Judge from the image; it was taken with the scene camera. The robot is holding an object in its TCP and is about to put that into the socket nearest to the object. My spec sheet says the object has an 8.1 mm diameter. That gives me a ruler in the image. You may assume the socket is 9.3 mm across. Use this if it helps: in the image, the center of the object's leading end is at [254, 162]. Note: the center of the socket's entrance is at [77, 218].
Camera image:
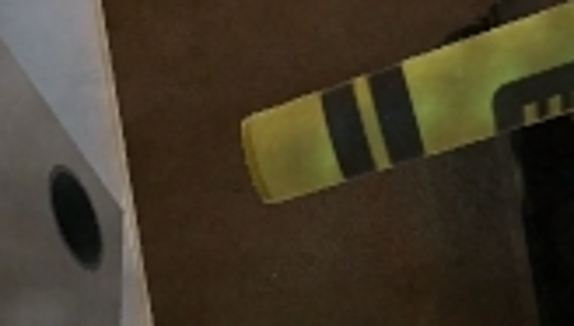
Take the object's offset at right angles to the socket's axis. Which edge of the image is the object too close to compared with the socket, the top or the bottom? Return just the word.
bottom
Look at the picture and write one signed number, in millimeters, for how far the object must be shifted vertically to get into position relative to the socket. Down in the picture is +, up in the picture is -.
-0.8 mm
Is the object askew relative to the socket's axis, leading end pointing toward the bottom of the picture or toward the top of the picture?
up
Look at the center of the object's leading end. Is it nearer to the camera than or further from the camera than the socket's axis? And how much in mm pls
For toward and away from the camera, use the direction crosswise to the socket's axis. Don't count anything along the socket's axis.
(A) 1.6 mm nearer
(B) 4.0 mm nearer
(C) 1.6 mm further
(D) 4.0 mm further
D
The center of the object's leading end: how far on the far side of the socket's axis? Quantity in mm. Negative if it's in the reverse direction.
4.0
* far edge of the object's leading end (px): [261, 159]
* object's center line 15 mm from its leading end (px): [428, 104]
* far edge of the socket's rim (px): [93, 212]
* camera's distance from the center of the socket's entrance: 7.9 cm
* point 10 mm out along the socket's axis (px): [173, 182]
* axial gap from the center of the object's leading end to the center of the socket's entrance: 16.6 mm
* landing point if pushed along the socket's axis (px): [94, 220]
